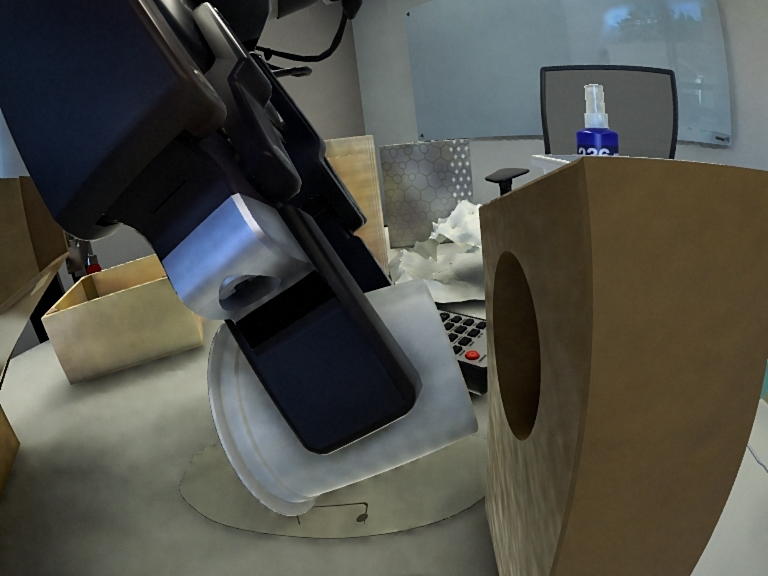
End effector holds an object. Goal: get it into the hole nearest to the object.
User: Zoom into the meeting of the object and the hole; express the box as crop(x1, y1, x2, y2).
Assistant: crop(230, 140, 640, 550)
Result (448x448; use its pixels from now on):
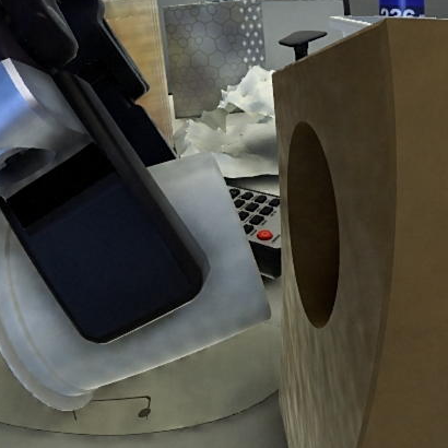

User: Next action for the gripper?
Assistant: Swing the object's rear end 16° up in the image, pivoting on its leading end. Then push it straight in.
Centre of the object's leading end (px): (241, 233)
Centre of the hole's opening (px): (307, 225)
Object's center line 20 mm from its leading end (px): (150, 266)
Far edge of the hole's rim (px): (289, 227)
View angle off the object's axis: 88°
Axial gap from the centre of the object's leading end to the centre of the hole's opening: 13.9 mm
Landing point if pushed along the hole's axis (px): (307, 227)
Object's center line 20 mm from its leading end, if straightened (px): (144, 240)
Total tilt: 16°
